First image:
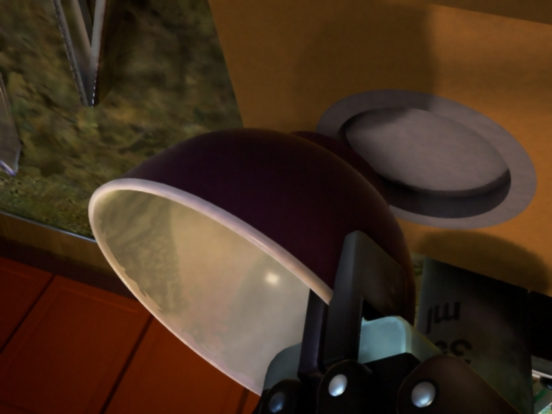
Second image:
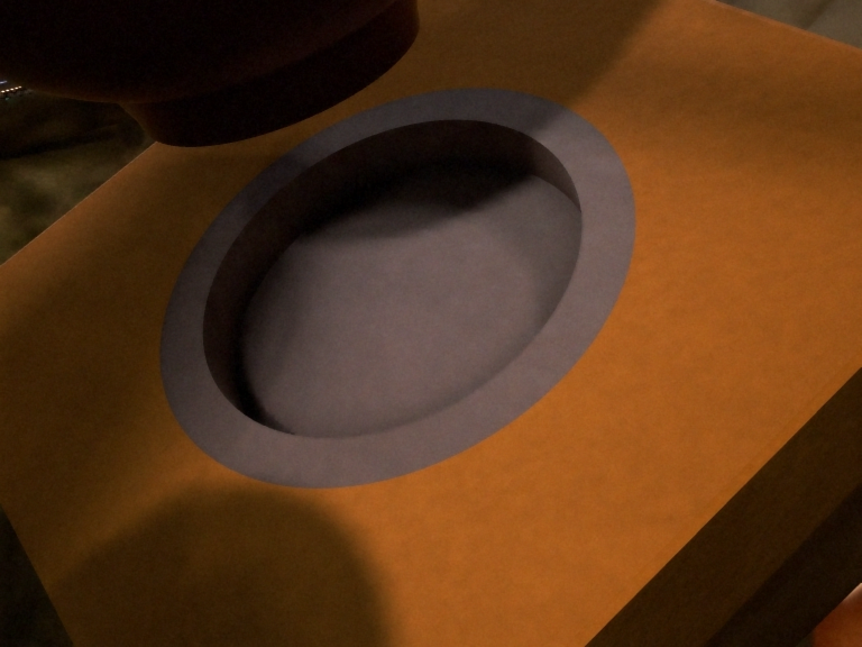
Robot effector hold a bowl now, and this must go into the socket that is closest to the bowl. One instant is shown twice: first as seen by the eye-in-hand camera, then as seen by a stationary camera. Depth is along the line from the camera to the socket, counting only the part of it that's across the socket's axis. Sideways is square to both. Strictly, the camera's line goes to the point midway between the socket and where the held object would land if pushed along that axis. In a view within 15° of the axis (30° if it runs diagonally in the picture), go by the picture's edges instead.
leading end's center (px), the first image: (326, 185)
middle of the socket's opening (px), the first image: (417, 168)
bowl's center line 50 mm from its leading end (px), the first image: (253, 284)
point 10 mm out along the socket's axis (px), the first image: (409, 188)
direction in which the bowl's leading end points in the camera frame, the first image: [0.53, -0.67, 0.51]
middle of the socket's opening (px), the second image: (382, 262)
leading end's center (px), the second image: (279, 66)
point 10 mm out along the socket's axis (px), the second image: (359, 223)
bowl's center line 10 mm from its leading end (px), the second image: (256, 13)
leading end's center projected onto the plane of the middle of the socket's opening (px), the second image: (339, 167)
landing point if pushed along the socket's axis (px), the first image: (349, 135)
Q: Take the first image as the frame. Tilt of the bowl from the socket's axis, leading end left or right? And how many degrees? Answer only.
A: right, 9.2°
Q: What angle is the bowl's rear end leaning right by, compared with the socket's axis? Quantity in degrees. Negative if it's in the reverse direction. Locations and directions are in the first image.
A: -9.2
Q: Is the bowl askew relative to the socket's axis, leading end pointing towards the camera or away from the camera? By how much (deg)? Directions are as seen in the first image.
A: away, 8.3°
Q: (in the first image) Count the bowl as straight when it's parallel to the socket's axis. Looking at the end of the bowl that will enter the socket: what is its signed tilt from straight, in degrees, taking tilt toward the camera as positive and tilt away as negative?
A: -8.3°
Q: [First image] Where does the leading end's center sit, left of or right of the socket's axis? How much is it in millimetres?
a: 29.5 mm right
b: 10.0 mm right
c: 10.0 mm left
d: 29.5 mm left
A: d
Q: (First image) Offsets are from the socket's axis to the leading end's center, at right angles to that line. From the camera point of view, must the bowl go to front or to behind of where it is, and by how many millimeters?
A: To behind, 4.3 mm
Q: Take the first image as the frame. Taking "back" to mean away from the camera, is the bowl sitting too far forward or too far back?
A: too far forward
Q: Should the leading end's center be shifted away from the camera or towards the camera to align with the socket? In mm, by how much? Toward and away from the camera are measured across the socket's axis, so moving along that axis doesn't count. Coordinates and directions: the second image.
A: towards, 29.8 mm
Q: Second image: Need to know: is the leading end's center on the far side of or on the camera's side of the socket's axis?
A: far side
